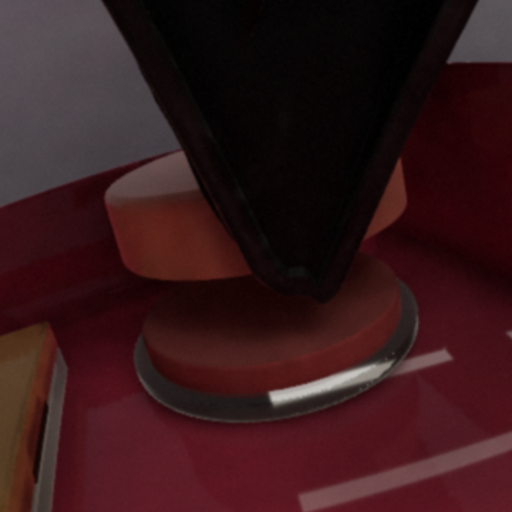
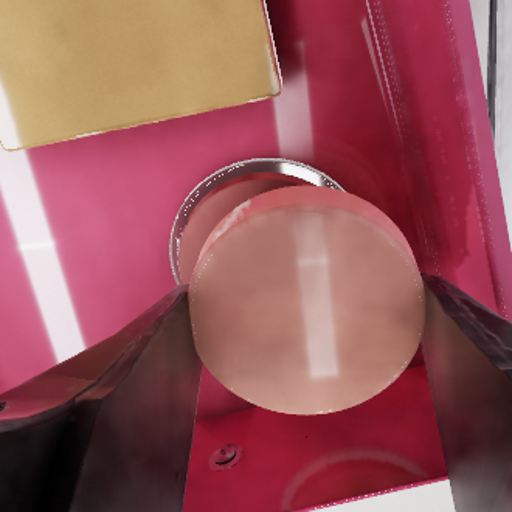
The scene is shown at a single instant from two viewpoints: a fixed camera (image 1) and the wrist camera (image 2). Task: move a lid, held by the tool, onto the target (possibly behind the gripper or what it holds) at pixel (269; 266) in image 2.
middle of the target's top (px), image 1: (267,292)
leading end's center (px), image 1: (262,217)
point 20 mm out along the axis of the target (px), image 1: (244,189)
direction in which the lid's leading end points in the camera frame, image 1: [0.23, 0.84, 0.49]
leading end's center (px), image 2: (306,293)
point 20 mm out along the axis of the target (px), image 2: (265,302)
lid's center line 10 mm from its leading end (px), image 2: (306,312)
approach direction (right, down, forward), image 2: [-0.02, -0.42, 0.91]
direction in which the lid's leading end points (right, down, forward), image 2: [-0.02, -0.40, 0.91]
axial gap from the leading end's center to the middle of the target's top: 12 mm
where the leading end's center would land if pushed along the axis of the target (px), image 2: (306,272)
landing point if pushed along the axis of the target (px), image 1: (273,271)
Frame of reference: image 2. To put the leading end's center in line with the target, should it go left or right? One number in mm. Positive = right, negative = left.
-10
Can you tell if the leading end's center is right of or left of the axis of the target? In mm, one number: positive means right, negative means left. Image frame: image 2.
+10
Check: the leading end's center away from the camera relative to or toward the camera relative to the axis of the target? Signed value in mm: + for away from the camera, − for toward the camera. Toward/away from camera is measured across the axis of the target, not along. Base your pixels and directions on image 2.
+1
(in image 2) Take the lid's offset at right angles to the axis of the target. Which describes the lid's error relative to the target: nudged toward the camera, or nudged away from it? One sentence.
It's nudged away from the camera.
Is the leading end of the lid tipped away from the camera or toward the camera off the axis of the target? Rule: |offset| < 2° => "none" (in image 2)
none
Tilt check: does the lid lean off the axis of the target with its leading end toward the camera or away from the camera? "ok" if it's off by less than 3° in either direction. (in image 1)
ok
